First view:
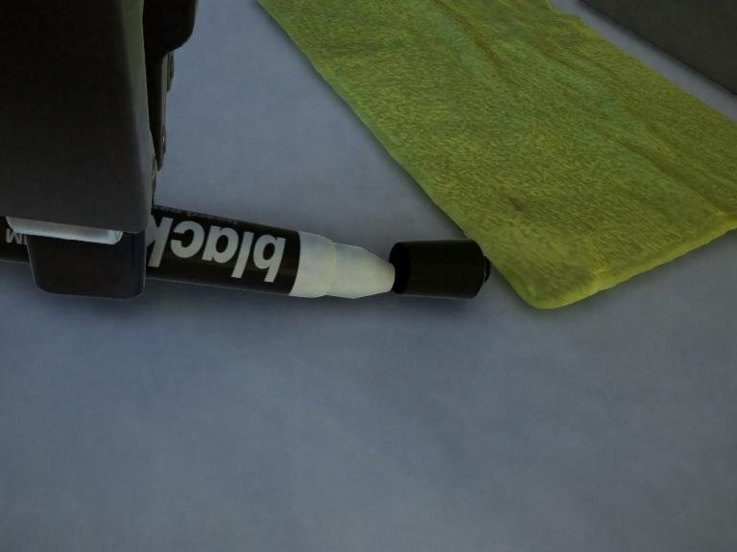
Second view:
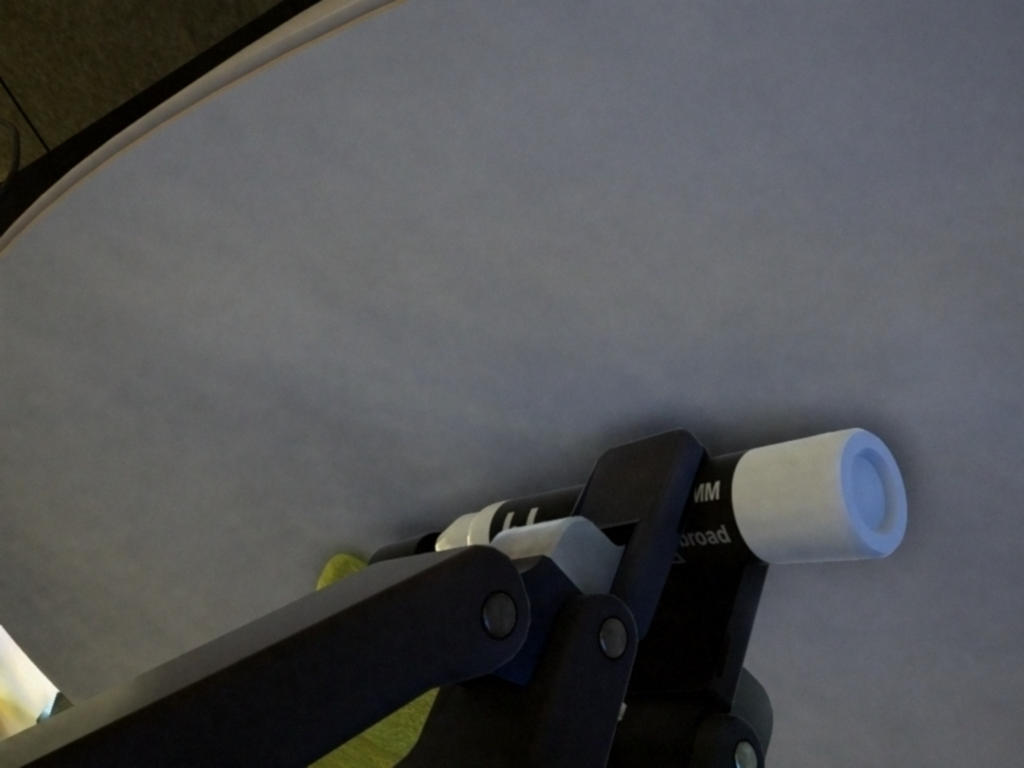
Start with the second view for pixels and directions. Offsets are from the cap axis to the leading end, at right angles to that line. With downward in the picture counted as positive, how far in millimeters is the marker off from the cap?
-2.4 mm
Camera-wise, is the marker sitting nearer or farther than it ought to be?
farther
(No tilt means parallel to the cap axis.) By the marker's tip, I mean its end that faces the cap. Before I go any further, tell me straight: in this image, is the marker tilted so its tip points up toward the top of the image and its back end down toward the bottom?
Yes
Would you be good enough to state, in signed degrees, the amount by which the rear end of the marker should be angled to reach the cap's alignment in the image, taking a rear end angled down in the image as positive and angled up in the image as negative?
-8°
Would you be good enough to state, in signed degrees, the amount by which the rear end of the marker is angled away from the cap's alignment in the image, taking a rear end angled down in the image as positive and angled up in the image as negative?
+8°
